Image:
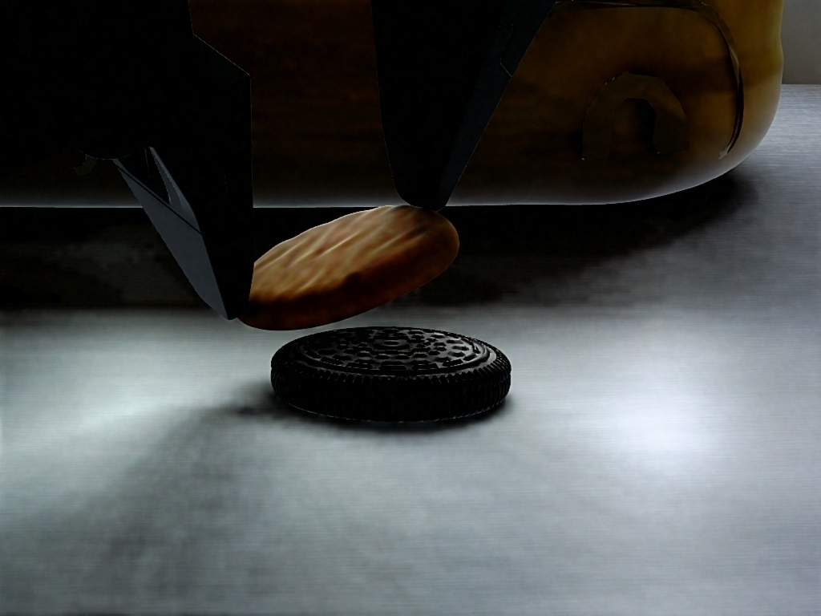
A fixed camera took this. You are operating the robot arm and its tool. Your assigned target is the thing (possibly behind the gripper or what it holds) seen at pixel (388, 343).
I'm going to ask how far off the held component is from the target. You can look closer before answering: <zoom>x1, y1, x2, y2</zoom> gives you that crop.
<zoom>140, 10, 610, 480</zoom>
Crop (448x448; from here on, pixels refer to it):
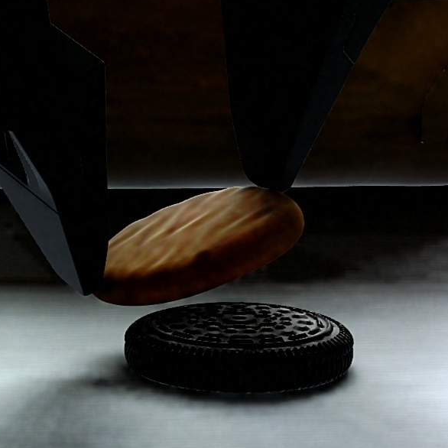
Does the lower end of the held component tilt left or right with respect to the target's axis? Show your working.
Lower end at (201, 260)
10 mm back along its center line: (185, 213)
If it were straight, that would be at (202, 209)
The difference has a component of 17.0 px left
At about 5.16 px/mm, that's 17.0 / 5.16 = 3.3 mm
Its top leans asin(3.3 / 10) = 19° that way, so its lower end points right
=> Right
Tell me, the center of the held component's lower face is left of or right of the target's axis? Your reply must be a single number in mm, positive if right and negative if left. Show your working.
Lower end at (201, 260), target at (236, 318)
Gap along the axis ≈ 9.1 mm
Pushed straight on, it lands at (201, 305)
Its miss has a component of 35.6 px left
Scale that way ≈ 5.16 px/mm
Offset = 35.6 / 5.16 = 6.9 mm
=> -6.9
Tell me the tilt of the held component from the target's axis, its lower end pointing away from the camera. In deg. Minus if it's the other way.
7
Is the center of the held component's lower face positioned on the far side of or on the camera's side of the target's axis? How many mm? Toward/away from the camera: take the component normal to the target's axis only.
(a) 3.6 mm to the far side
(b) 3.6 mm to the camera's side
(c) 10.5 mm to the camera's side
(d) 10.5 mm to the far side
d
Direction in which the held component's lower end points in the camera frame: [0.31, 0.89, 0.32]
